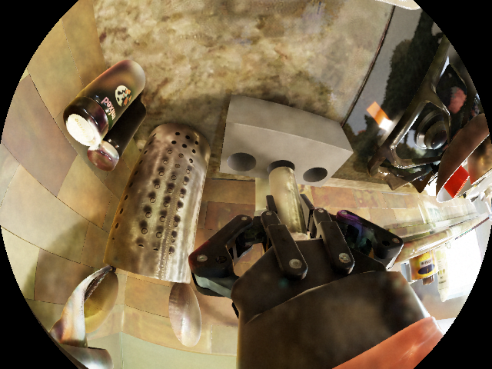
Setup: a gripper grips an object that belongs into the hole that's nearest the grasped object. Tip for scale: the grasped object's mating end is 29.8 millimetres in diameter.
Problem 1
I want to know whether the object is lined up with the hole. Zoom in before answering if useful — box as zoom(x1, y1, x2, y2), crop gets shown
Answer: zoom(210, 100, 350, 240)
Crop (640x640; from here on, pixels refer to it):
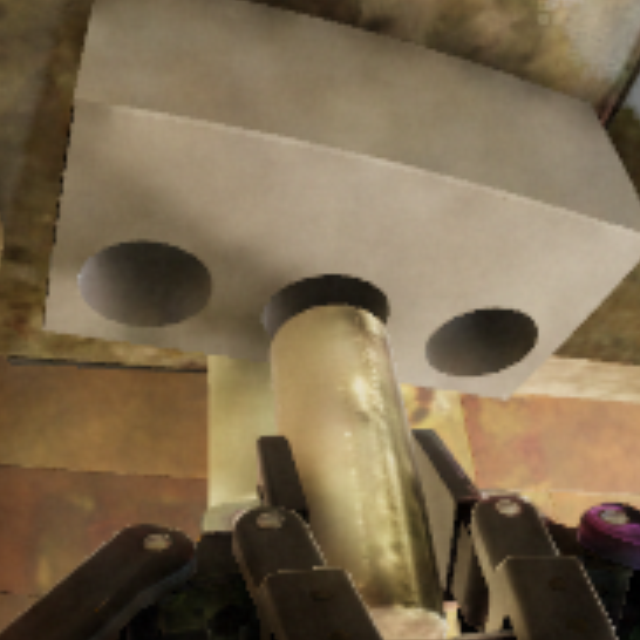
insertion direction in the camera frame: [0.03, -0.84, 0.54]
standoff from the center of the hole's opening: 7.0 mm
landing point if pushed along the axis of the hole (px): (327, 326)
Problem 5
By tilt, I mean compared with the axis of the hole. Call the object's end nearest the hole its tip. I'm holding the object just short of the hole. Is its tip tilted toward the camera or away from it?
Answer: Away from the camera.
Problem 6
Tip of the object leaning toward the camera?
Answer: No
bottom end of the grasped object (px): (329, 348)
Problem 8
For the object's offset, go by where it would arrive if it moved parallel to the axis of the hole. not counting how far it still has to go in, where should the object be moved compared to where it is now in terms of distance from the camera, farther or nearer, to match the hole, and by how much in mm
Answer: nearer, 4.1 mm
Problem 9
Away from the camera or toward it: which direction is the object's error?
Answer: Away from the camera.
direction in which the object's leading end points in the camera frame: [0.03, -0.72, 0.69]
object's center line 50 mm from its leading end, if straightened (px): (346, 539)
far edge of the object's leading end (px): (334, 389)
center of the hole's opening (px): (326, 316)
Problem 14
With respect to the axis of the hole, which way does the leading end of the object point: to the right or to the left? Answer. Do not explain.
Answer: left
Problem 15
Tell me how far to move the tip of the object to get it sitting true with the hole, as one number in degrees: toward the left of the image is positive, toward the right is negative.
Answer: -3°
